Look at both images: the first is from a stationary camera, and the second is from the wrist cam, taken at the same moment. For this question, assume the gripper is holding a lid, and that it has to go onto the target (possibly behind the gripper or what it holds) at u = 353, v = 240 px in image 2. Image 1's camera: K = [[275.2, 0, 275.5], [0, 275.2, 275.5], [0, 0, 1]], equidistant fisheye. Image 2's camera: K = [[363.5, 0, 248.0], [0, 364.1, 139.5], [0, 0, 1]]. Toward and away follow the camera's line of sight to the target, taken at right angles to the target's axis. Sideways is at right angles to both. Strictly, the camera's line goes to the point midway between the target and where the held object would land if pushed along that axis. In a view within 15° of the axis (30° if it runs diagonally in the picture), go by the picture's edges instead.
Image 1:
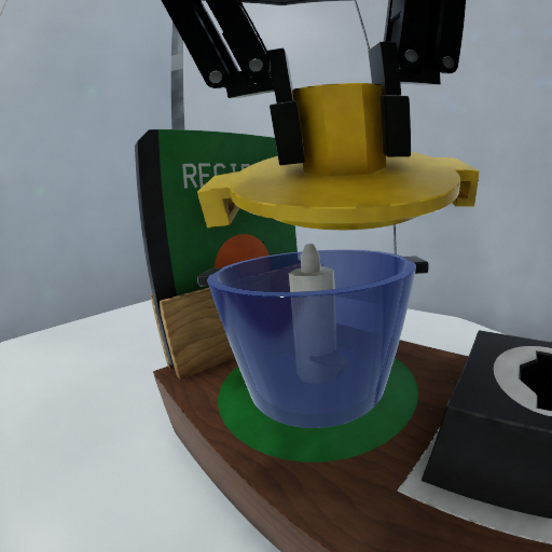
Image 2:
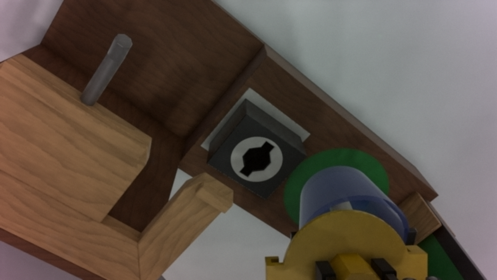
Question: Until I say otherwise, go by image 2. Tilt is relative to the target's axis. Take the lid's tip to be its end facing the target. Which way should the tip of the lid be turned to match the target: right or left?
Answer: Right

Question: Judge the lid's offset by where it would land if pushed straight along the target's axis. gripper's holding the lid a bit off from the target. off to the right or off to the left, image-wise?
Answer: to the left

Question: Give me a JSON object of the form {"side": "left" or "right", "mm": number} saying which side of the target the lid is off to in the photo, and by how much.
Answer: {"side": "left", "mm": 11.6}

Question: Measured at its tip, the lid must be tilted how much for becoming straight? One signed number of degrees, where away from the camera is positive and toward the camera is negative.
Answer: -21°

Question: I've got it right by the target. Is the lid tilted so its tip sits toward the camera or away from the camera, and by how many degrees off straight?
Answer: Tip away from the camera, 21°
